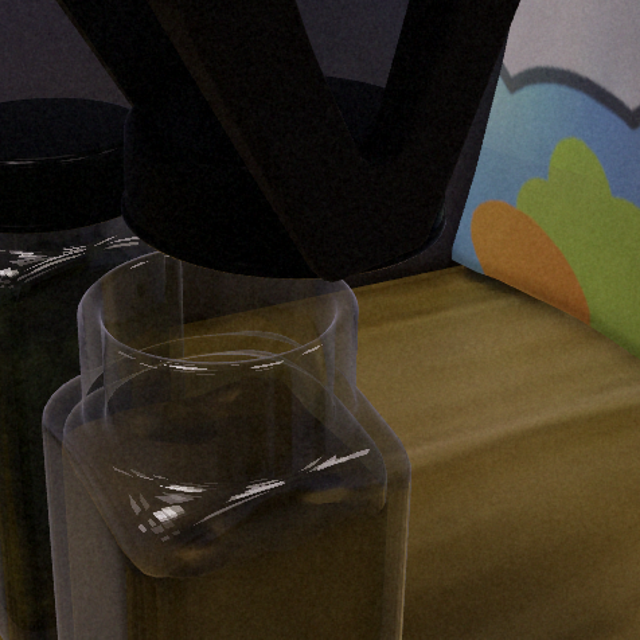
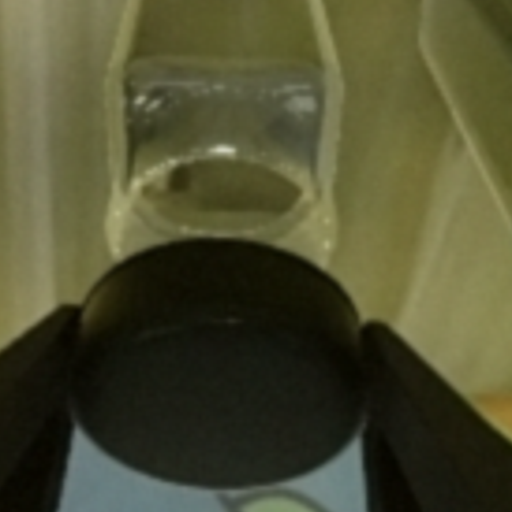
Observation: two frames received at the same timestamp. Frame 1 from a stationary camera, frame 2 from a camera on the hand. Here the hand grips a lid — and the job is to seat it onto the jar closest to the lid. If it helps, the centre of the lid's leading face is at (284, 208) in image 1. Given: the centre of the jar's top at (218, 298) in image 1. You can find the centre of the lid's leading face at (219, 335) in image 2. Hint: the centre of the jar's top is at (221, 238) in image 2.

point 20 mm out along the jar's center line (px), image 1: (217, 158)
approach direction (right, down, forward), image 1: [-0.01, 0.94, 0.33]
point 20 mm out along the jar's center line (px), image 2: (220, 341)
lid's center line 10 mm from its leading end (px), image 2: (217, 394)
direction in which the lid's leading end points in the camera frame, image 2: [0.04, -0.54, 0.84]
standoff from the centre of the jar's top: 11.2 mm
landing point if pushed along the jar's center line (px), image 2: (219, 281)
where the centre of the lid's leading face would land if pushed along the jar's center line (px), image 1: (283, 282)

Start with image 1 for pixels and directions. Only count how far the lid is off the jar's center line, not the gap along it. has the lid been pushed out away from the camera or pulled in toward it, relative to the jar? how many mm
pushed out away from the camera, 4.6 mm

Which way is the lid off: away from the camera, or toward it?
away

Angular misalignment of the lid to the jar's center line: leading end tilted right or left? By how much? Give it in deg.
2 degrees left

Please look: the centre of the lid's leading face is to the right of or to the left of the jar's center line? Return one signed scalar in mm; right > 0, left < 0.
8.8
